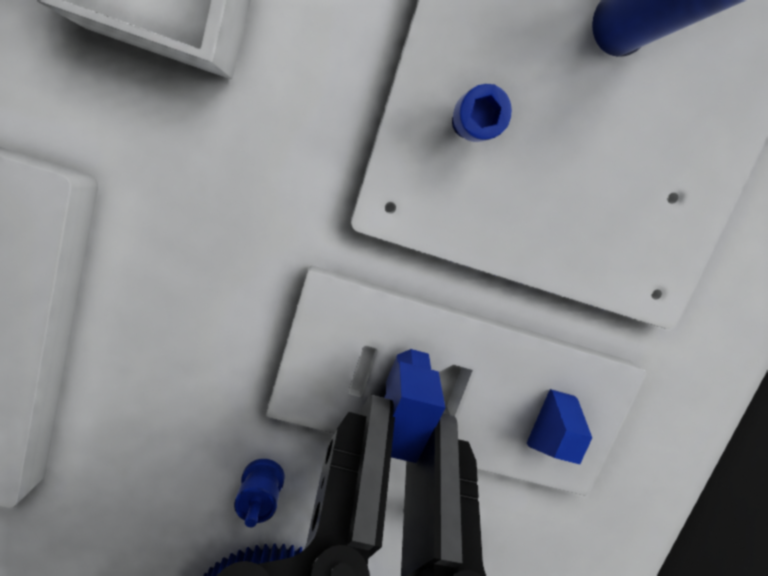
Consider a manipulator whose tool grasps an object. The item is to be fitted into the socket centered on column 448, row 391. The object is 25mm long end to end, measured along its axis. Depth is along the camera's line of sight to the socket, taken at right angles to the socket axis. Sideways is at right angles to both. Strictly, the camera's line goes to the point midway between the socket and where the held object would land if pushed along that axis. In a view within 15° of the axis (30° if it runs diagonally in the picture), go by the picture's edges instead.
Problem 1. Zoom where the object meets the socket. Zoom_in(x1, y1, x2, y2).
zoom_in(240, 280, 480, 520)
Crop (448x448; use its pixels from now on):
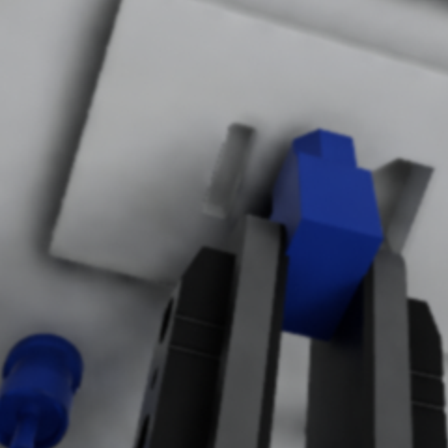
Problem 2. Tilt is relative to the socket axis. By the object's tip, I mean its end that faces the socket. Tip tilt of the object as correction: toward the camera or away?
As correction, the tip should be tilted 11° away from the camera.
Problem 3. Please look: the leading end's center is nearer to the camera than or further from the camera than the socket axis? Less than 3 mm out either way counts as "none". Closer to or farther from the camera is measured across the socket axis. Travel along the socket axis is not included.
nearer
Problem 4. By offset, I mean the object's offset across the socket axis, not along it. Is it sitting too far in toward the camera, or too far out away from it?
Too far in toward the camera
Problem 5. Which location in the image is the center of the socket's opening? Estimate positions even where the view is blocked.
[388, 208]
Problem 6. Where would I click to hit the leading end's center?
[308, 172]
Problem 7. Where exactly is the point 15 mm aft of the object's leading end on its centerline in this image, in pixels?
[313, 233]
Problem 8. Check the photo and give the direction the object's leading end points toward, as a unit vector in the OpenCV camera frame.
[-0.01, -0.45, 0.89]
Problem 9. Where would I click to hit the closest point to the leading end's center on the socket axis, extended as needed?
[391, 215]
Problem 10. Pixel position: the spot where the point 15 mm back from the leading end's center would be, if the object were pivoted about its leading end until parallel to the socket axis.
[320, 213]
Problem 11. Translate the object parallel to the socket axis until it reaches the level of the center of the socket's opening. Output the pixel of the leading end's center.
[306, 165]
